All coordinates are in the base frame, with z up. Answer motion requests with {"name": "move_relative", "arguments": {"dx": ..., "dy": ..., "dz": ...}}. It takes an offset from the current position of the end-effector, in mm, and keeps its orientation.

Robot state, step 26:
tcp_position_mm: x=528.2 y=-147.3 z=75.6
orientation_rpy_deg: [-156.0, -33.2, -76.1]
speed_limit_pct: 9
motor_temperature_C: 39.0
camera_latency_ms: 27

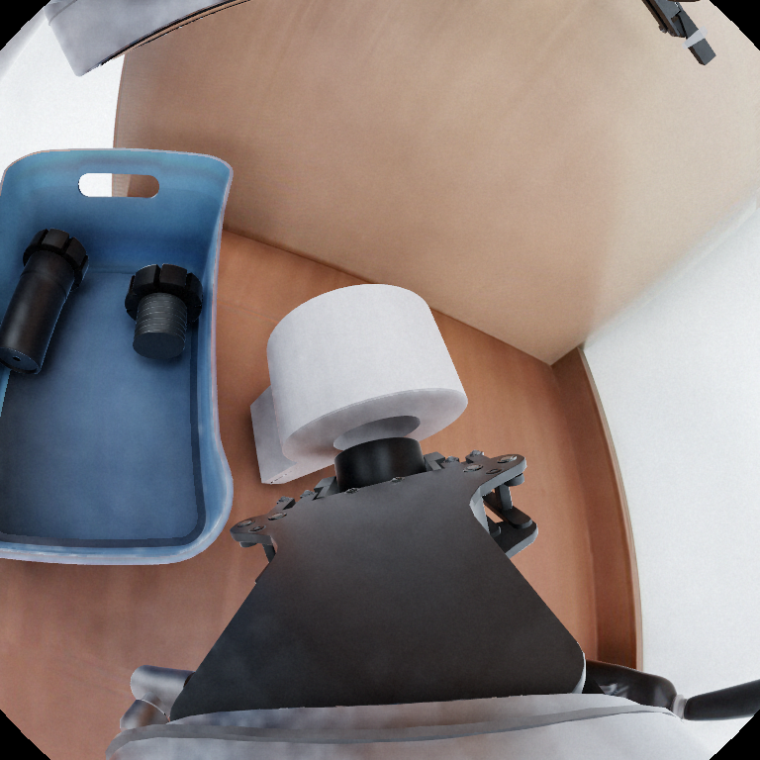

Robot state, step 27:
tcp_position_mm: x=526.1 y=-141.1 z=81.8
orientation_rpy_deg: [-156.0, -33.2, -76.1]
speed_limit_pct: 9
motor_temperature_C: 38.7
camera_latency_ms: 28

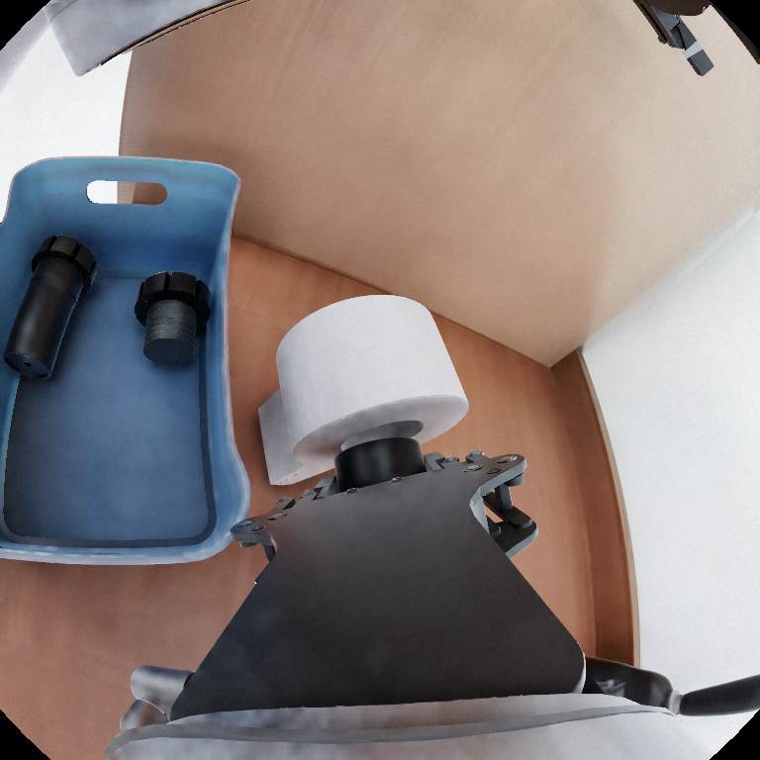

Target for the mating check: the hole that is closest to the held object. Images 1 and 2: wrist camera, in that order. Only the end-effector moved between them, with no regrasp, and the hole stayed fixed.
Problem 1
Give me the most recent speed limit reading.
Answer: 9%
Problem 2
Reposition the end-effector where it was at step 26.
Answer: {"name": "move_relative", "arguments": {"dx": 2.1, "dy": -6.2, "dz": -6.2}}
